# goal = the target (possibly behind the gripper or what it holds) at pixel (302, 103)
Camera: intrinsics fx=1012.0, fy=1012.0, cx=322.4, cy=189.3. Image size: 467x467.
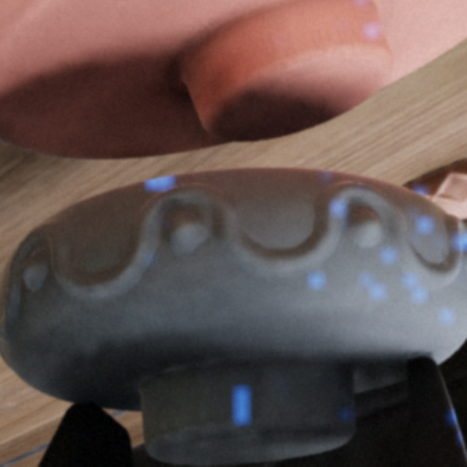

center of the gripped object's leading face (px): (238, 246)
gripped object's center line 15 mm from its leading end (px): (246, 358)
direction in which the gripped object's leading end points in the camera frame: [-0.09, -0.92, 0.38]
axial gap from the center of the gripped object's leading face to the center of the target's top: 13 mm
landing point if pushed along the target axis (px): (208, 156)
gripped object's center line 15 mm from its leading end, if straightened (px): (275, 354)
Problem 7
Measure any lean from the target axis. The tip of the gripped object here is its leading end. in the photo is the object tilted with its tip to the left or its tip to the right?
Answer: right
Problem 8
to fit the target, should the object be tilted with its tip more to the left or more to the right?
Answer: left
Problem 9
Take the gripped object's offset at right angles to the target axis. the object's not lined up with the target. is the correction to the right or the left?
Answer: to the right
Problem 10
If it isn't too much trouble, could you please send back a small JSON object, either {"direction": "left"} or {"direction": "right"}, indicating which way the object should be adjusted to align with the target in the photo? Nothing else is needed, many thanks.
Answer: {"direction": "right"}
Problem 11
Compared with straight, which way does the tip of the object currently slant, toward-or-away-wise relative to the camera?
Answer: Away from the camera
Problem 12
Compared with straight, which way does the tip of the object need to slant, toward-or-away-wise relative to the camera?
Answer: Toward the camera
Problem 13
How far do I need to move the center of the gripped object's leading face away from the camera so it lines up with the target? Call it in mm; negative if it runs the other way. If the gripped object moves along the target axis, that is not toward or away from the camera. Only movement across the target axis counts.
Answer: -8
